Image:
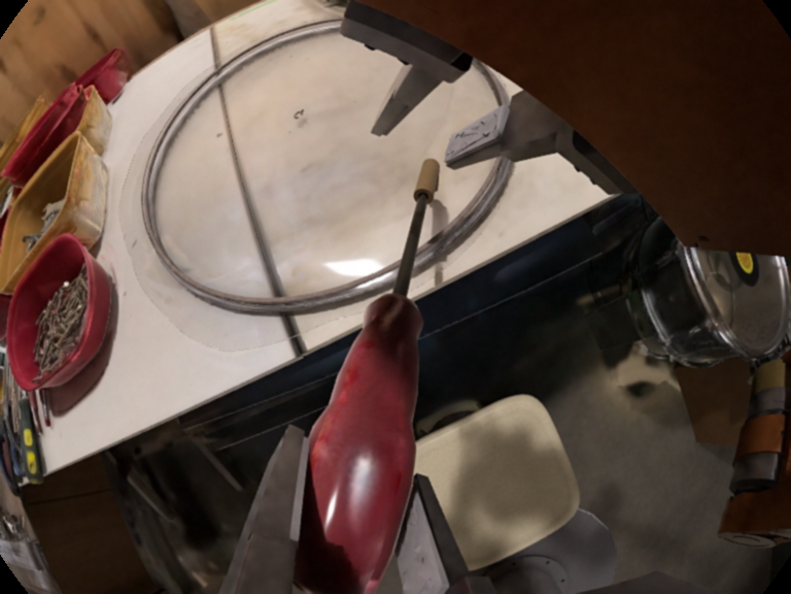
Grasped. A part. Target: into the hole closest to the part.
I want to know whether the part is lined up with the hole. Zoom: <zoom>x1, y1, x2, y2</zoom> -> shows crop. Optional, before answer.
<zoom>370, 160, 480, 270</zoom>
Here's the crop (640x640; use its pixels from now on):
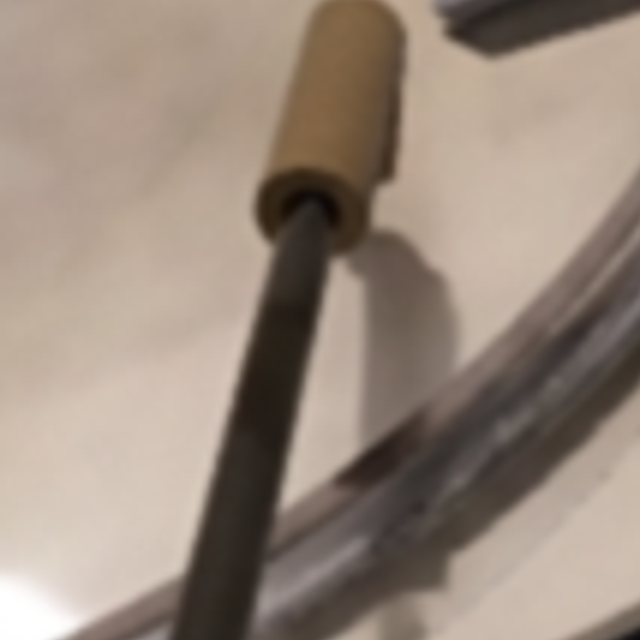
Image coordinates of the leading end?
(314, 206)
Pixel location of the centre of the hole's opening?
(310, 215)
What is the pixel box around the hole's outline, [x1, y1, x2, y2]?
[278, 188, 342, 241]
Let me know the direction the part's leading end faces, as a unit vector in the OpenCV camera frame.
[0.18, -0.70, 0.69]
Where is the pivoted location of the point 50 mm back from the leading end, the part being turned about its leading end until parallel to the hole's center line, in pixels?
(231, 534)
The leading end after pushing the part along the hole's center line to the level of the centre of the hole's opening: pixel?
(315, 201)
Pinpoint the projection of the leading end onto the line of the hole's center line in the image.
(309, 220)
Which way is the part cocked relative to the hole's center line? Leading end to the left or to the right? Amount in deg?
0°
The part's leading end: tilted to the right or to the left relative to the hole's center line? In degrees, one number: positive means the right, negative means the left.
0
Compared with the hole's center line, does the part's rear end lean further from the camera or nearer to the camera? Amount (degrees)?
Nearer, 7°
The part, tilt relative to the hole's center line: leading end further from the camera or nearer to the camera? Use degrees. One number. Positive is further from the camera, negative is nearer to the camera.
7
